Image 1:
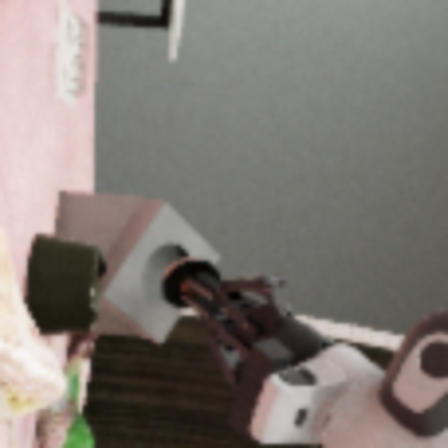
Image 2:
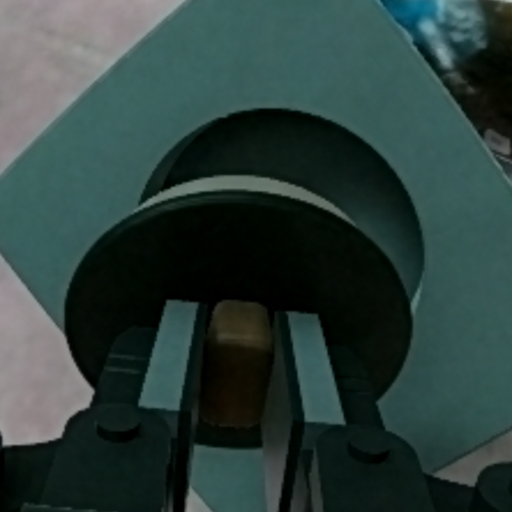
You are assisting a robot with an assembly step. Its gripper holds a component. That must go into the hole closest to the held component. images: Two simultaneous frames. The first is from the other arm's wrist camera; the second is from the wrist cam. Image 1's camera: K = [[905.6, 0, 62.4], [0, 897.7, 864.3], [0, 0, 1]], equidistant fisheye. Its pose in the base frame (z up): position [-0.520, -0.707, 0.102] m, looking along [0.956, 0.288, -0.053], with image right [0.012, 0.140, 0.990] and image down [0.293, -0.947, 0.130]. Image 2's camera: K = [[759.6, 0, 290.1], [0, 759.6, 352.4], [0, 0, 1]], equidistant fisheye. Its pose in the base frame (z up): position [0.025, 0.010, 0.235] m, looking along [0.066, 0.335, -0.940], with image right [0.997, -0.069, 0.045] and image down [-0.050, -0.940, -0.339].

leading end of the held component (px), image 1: [186, 278]
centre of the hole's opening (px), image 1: [167, 273]
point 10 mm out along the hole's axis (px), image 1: [174, 275]
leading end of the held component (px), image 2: [239, 291]
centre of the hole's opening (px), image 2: [272, 259]
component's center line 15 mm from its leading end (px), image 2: [236, 349]
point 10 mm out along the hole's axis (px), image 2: [262, 272]
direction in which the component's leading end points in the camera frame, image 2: [-0.01, -0.72, 0.70]
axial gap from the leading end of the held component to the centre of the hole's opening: 26.5 mm
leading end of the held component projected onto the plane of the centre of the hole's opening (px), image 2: [270, 254]
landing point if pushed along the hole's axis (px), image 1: [168, 272]
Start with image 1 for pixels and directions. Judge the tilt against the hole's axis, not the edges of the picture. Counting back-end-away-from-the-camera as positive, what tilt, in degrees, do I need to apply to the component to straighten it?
14 degrees
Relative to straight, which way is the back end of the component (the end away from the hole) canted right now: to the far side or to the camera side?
Camera side
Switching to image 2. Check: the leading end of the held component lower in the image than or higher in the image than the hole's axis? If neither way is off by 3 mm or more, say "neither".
neither
